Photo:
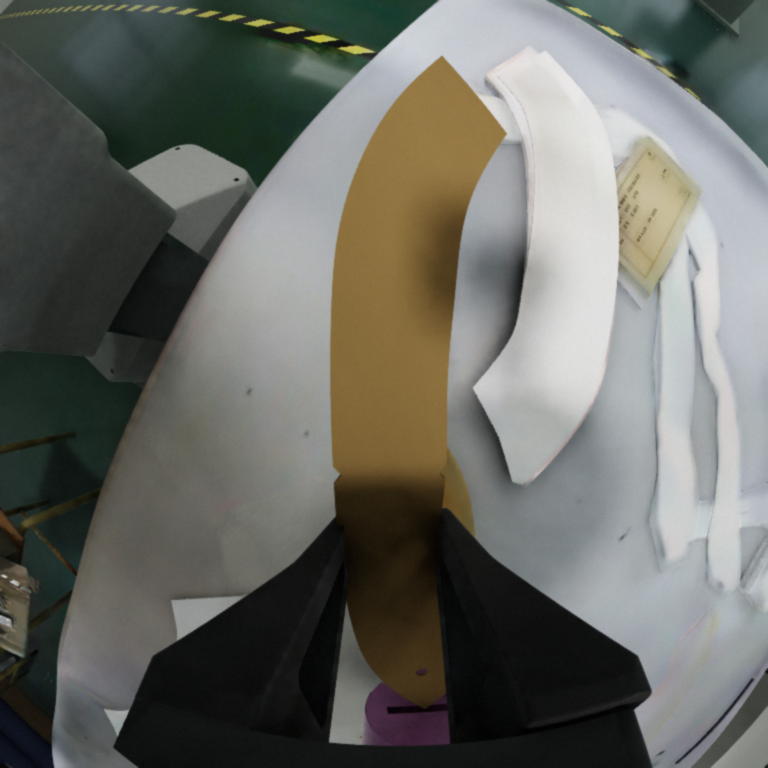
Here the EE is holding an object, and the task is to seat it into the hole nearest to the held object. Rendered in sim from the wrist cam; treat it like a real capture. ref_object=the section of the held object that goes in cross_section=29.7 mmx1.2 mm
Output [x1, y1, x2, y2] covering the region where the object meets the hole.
[330, 568, 530, 768]
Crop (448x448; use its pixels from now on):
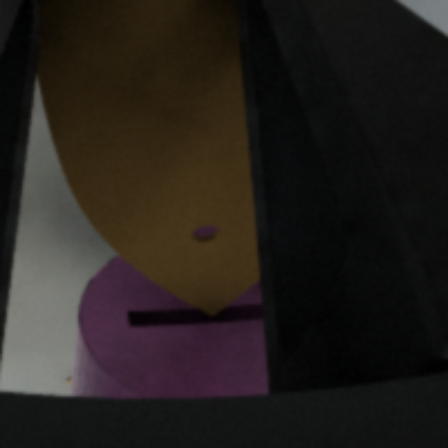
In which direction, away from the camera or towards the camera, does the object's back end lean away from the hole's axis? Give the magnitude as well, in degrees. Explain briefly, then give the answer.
Leading end at x=212, y=314
50 mm back along its center line: x=231, y=158
If it were straight, that would be at x=251, y=123
The difference has a component of 33.3 px towards the camera
At about 3.47 px/mm, that's 33.3 / 3.47 = 9.6 mm
Its back end leans asin(9.6 / 50) = 11° that way, so its leading end points away from the camera
So: 11° towards
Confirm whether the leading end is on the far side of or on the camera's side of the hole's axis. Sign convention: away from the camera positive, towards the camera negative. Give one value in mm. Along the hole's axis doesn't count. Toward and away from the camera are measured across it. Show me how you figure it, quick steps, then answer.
Leading end at x=212, y=314, hole at x=212, y=315
Gap along the axis ≈ 3.5 mm
Pushed straight in, it lands at x=209, y=324
Its miss has a component of 9.8 px towards the camera
Scale that way ≈ 3.45 px/mm
Offset = 9.8 / 3.45 = 2.8 mm
So: -2.8
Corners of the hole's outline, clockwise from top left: x=127, y=311, x=290, y=300, x=295, y=315, x=129, y=326
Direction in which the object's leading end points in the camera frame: [0.00, 0.98, 0.18]
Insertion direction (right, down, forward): [-0.08, 1.00, 0.00]
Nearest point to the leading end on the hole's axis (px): x=214, y=304
